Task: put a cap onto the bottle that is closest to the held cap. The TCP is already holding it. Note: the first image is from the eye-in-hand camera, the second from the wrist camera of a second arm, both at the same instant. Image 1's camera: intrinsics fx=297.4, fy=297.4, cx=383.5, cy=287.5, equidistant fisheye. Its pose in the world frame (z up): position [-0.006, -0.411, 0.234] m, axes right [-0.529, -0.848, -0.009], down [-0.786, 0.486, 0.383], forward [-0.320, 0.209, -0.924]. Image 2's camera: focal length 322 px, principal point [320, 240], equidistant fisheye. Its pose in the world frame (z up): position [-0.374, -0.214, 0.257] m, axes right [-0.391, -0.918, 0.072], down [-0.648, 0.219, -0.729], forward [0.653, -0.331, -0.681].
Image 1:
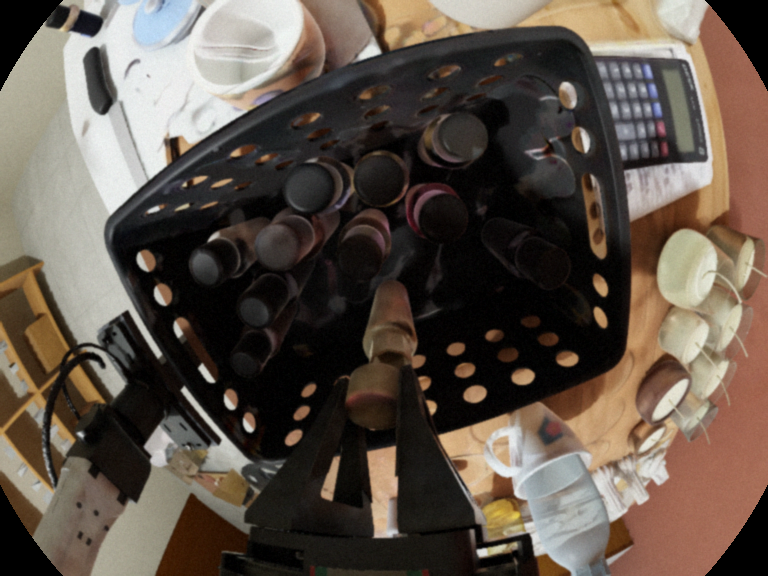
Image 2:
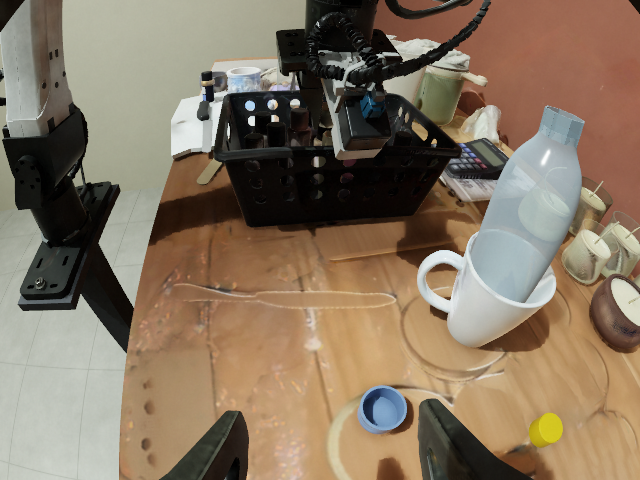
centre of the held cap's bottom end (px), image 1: [378, 382]
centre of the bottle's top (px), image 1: [390, 366]
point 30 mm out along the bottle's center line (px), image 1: [390, 408]
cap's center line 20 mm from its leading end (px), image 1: [374, 414]
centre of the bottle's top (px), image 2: [333, 134]
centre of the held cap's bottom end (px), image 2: [329, 123]
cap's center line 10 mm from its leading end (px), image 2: [329, 114]
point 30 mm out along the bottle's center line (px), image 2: [335, 108]
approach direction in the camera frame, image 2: [-0.07, 0.73, 0.68]
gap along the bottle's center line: 13 mm
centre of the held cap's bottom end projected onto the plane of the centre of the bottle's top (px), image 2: [328, 133]
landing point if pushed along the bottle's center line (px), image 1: [379, 366]
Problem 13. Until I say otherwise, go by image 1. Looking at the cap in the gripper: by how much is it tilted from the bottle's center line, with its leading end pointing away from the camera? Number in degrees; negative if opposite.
-3
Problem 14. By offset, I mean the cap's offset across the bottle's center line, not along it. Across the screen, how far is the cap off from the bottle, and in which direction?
6 mm to the left
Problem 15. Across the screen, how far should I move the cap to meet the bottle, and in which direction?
6 mm to the right
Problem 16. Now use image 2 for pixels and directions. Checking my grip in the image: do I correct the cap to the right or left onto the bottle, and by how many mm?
Right, 6 mm
